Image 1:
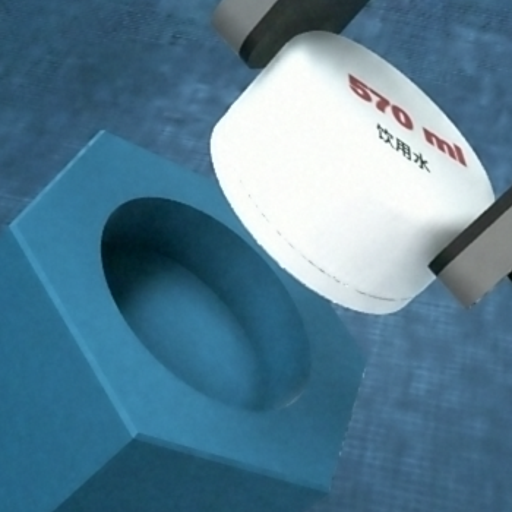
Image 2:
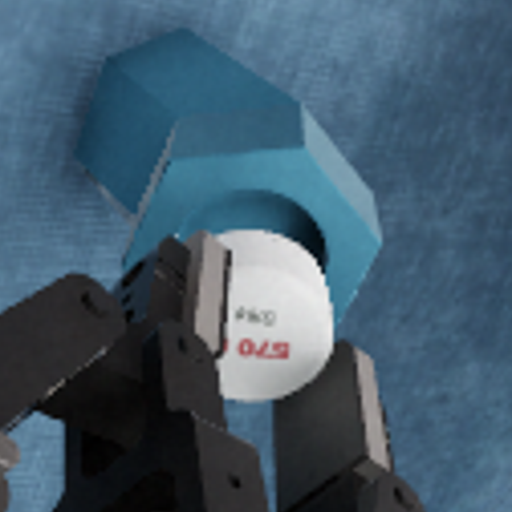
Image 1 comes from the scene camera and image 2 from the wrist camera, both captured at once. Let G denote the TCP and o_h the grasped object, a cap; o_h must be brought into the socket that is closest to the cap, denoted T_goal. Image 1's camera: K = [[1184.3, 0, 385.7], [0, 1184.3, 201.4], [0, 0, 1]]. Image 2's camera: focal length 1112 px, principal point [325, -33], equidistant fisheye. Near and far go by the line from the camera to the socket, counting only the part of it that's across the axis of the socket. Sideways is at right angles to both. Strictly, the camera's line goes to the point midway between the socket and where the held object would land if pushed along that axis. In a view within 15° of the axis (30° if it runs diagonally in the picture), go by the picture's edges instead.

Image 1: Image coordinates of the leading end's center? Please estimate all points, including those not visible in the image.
[313, 213]
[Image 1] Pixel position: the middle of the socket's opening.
[211, 299]
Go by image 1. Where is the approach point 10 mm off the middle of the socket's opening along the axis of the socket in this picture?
[258, 255]
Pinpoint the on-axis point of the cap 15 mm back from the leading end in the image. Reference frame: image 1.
[391, 133]
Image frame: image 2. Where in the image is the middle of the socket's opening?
[250, 257]
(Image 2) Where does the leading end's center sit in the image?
[249, 296]
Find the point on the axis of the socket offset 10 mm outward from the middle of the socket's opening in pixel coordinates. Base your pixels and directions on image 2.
[249, 279]
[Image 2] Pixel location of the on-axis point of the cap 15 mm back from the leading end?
[249, 335]
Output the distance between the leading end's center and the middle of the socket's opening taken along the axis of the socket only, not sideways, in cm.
2.09 cm
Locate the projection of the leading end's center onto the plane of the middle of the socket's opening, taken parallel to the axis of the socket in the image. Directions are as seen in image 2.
[251, 250]
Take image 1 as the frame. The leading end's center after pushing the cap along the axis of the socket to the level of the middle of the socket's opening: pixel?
[210, 309]
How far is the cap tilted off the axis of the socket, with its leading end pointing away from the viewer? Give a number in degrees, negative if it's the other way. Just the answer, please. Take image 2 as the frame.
-2
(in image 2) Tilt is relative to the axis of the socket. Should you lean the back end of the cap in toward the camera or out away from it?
toward
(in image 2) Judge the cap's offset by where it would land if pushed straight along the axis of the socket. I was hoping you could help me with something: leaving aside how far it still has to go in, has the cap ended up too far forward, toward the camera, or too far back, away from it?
forward
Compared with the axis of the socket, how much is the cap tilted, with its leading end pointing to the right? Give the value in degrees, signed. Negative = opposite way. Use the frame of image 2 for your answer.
-1
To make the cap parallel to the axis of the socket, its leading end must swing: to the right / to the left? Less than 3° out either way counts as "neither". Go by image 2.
neither
